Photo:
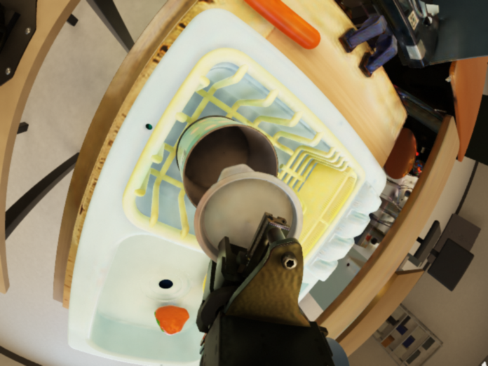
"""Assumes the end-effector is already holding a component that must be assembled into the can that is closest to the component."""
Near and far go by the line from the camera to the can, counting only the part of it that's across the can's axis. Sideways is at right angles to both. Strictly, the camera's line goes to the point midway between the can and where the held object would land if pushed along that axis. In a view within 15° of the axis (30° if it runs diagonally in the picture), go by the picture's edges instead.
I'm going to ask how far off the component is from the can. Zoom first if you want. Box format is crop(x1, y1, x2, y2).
crop(140, 40, 370, 270)
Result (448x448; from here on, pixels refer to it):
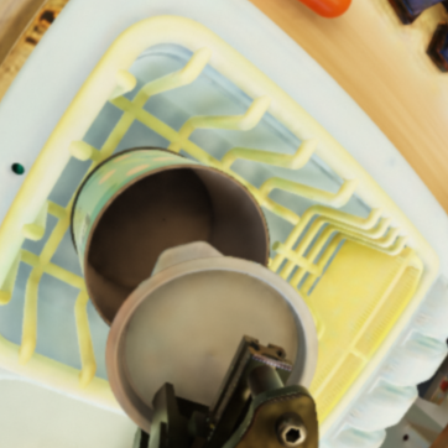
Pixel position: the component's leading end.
[211, 350]
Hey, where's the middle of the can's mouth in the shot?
[182, 262]
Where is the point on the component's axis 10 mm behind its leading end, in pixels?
[214, 364]
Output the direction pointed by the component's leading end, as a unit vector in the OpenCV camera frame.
[-0.07, -0.26, 0.96]
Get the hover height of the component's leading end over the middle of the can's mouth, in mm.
14 mm
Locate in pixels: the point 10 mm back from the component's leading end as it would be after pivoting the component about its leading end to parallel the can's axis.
[222, 366]
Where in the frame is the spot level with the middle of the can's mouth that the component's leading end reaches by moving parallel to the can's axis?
[196, 330]
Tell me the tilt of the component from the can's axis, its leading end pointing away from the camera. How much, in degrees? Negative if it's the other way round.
15
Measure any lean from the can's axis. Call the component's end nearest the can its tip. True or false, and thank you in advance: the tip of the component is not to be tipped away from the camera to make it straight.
True
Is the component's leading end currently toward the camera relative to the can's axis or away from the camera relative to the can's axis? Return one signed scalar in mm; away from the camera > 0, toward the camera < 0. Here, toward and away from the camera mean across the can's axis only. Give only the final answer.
24
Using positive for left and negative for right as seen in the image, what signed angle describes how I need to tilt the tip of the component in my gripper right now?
9°
